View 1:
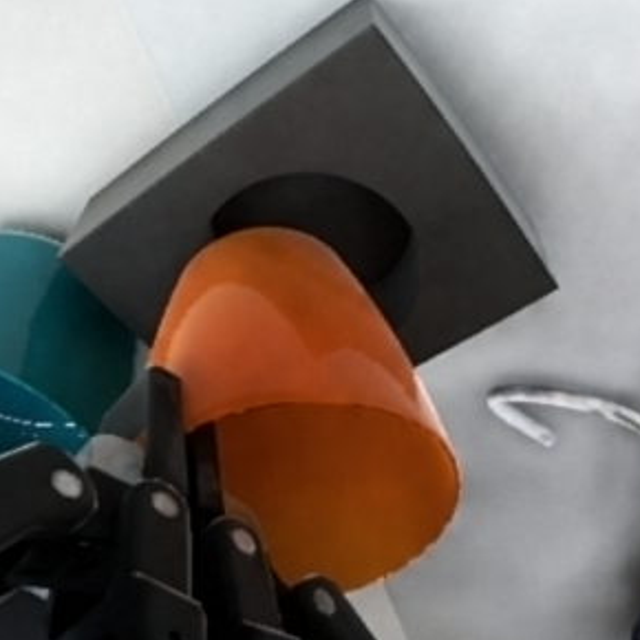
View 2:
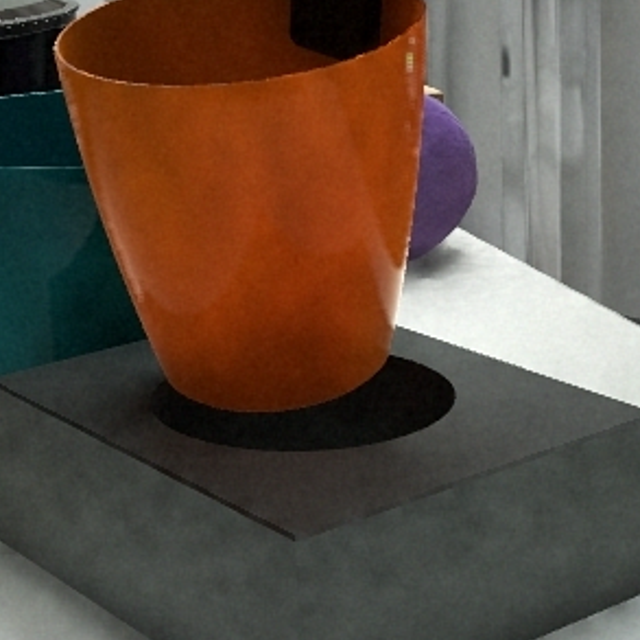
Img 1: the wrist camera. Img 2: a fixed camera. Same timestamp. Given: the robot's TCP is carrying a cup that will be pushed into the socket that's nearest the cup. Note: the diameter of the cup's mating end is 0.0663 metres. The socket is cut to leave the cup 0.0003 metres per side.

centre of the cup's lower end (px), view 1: (263, 298)
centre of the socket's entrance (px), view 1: (308, 275)
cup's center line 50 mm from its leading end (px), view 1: (280, 425)
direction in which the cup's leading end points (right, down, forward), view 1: [-0.03, -0.62, 0.78]
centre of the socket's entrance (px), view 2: (302, 395)
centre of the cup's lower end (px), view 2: (276, 357)
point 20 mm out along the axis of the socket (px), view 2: (299, 307)
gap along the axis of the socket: 4 mm
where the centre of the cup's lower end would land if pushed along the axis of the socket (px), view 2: (277, 376)
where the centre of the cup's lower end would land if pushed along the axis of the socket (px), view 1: (264, 290)
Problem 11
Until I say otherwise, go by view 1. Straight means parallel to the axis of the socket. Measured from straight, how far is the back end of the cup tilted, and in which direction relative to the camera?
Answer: 3°, away from the camera
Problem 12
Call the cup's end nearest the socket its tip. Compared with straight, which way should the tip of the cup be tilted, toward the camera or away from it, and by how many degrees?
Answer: Away from the camera, 3°
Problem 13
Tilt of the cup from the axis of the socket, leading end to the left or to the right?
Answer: left
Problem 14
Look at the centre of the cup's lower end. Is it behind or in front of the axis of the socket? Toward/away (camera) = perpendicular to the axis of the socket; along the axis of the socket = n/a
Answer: behind
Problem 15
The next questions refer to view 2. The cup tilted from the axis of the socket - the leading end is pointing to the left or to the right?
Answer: right
